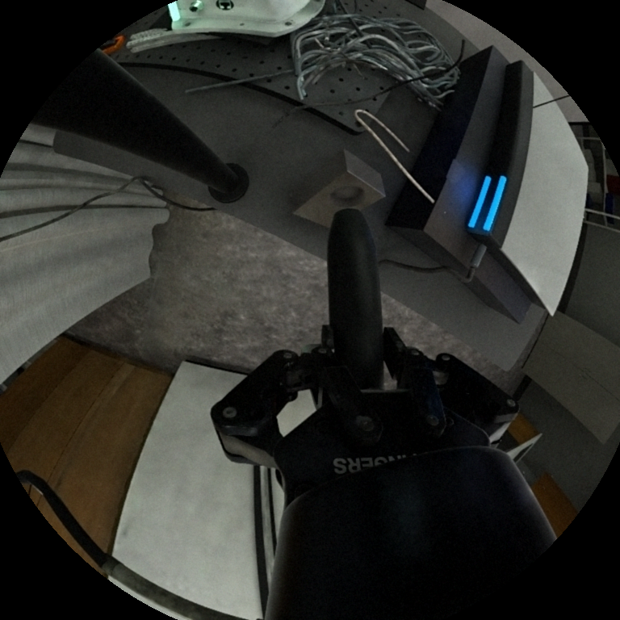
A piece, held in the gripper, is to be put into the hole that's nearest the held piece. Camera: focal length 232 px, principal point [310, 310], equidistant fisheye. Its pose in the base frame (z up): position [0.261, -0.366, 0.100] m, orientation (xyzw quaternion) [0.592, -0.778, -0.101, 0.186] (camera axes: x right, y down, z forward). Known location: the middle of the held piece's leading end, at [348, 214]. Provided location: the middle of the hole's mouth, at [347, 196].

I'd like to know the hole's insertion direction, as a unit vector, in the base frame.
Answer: [0.79, -0.27, -0.54]
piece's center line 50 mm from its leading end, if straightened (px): [353, 271]

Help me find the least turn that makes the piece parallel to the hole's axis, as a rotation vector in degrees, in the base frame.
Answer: [1, 4, -1]

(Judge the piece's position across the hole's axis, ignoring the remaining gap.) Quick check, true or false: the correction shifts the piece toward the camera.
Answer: False

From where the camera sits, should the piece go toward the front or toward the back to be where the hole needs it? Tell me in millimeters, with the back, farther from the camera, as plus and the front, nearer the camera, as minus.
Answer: +7.6 mm
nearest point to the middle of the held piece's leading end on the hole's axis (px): [349, 219]
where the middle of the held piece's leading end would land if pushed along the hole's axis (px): [345, 191]
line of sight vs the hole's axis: 52 degrees

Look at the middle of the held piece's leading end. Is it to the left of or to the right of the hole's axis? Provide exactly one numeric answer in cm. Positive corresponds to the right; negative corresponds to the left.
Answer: -0.10
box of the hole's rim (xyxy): [328, 184, 365, 207]

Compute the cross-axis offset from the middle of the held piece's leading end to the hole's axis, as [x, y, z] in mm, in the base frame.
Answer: [-4.6, -2.5, -5.5]
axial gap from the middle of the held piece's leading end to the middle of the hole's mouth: 2.52 cm

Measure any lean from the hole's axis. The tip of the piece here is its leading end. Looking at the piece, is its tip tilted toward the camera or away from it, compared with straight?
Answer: toward

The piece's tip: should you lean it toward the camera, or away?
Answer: away
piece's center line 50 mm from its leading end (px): [353, 272]

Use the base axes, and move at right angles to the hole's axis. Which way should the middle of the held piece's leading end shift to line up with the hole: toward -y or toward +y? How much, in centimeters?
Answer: -y, 0.25 cm
